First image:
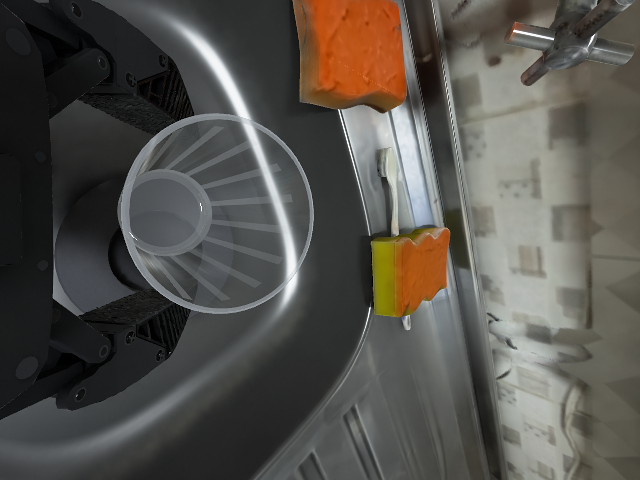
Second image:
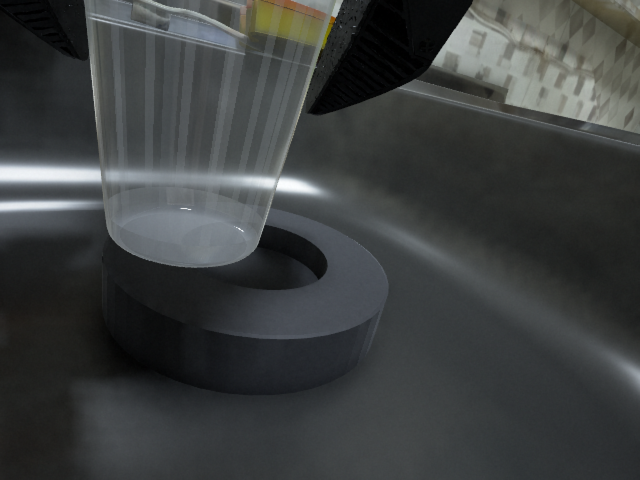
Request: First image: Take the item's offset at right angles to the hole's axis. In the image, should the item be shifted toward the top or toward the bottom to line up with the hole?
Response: Toward the bottom

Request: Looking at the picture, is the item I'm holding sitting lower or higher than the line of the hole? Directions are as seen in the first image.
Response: higher

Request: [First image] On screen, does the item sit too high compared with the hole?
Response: Yes

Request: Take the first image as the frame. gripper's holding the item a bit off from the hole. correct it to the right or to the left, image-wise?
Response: to the left

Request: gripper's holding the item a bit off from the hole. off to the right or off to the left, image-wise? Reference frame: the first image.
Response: to the right

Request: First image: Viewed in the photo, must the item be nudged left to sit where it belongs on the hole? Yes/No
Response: Yes
